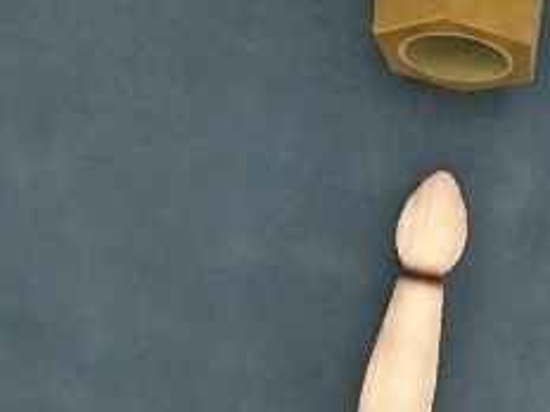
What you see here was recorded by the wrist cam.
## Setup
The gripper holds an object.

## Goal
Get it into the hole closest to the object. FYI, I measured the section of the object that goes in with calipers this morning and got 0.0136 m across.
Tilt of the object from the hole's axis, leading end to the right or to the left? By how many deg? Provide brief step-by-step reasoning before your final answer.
Leading end at [444, 170]
30 mm back along its center line: [413, 327]
If it were straight, that would be at [426, 330]
The difference has a component of 13.0 px to the left
At about 4.99 px/mm, that's 13.0 / 4.99 = 2.6 mm
Its rear end leans asin(2.6 / 30) = 5° that way, so its leading end points to the right
So: Right, 5 degrees
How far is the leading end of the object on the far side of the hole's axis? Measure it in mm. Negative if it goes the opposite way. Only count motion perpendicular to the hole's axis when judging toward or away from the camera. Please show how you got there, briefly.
Leading end at [444, 170], hole at [455, 59]
Gap along the axis ≈ 16.9 mm
Pushed straight in, it lands at [455, 75]
Its miss has a component of 16.5 px further from the camera
Scale that way ≈ 2.18 px/mm
Offset = 16.5 / 2.18 = 7.6 mm
So: 7.6
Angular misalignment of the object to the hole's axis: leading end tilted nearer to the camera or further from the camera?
Nearer
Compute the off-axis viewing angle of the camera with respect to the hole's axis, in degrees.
69 degrees
